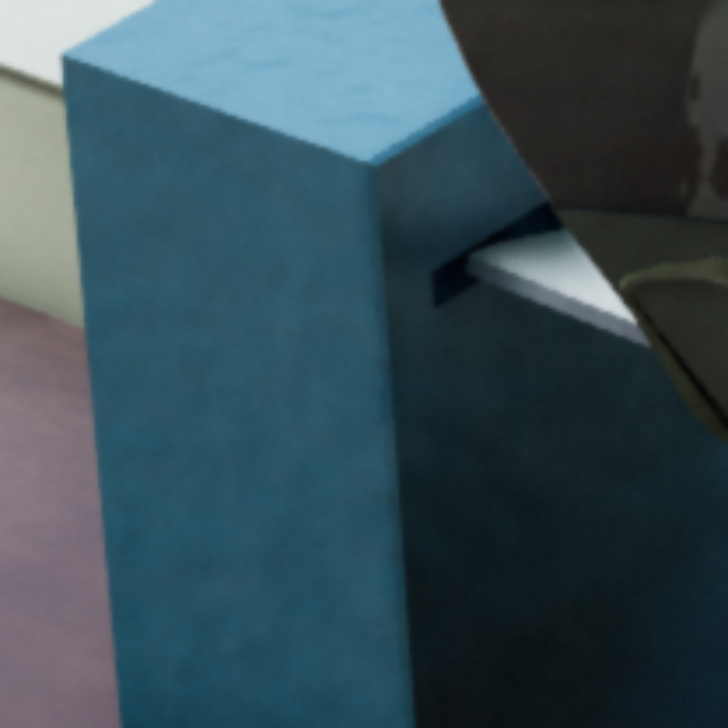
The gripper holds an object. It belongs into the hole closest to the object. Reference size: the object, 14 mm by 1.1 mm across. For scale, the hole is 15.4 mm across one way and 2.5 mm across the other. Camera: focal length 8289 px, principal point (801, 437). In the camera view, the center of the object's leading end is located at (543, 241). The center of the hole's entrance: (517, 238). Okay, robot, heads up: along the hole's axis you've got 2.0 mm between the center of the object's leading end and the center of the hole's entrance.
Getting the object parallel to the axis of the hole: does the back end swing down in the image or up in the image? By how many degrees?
2° up
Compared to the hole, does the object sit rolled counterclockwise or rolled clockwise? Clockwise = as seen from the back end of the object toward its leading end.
clockwise
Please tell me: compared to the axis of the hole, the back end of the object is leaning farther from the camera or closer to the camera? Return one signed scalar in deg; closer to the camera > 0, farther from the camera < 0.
4
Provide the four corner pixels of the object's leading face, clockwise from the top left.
(461, 252), (625, 212), (623, 230), (459, 270)
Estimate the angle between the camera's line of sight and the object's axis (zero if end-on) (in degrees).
51
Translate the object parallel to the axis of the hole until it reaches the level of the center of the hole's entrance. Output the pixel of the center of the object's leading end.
(517, 231)
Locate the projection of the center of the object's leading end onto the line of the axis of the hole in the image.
(543, 247)
